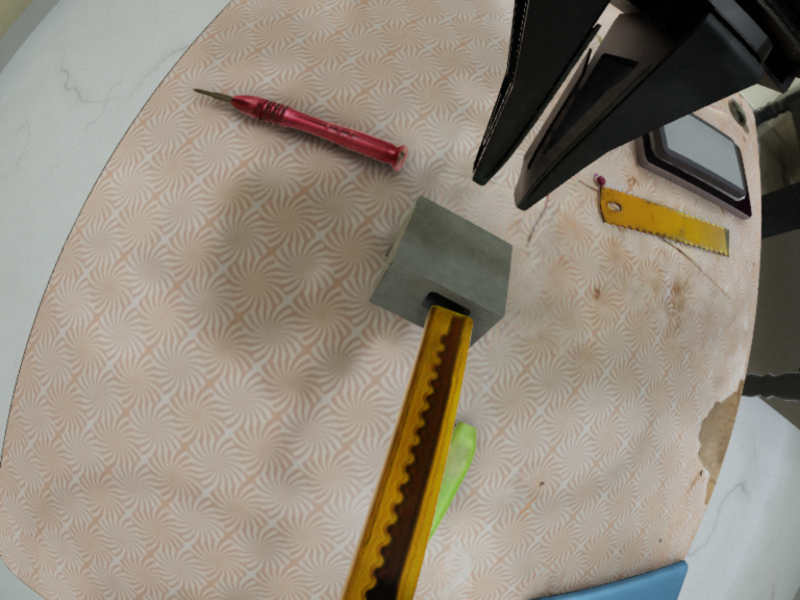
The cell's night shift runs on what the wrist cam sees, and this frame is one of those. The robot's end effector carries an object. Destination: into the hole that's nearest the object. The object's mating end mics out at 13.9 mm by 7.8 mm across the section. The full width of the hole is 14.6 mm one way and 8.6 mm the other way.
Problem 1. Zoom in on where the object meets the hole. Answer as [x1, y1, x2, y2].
[360, 240, 570, 450]
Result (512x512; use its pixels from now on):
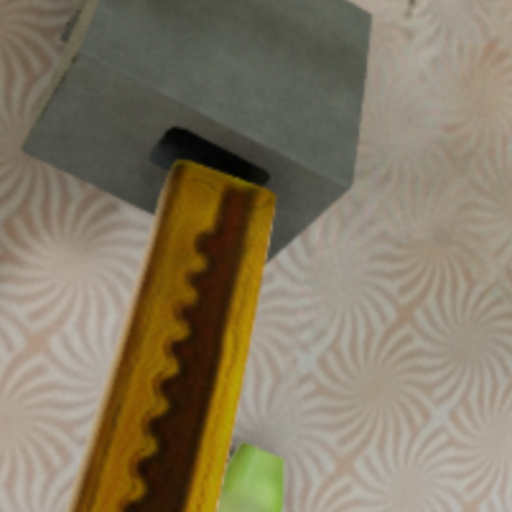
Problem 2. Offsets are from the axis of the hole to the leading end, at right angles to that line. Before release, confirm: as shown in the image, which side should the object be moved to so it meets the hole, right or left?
Left
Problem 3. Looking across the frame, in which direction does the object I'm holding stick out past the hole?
To the right.
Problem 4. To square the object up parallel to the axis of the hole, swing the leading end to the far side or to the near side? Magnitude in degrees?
near side, 5.3 deg
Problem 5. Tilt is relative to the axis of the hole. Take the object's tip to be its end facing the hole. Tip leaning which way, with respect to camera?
Away from the camera.
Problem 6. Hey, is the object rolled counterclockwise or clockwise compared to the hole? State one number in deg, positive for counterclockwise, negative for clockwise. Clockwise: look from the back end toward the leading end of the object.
+10.1
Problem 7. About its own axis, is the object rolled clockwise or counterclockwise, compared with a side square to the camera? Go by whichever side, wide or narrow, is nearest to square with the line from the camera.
clockwise
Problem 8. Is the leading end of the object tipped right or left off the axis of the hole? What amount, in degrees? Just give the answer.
left, 0.7 deg
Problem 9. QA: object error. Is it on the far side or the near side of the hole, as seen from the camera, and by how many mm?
Far side, 2 mm
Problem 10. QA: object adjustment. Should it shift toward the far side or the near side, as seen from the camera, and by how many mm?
Near side, 2 mm
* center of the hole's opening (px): (209, 167)
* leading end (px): (219, 189)
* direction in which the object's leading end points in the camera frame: [0.25, -0.66, 0.71]
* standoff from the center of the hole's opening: 1 mm
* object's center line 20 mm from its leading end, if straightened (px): (186, 318)
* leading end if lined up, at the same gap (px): (206, 175)
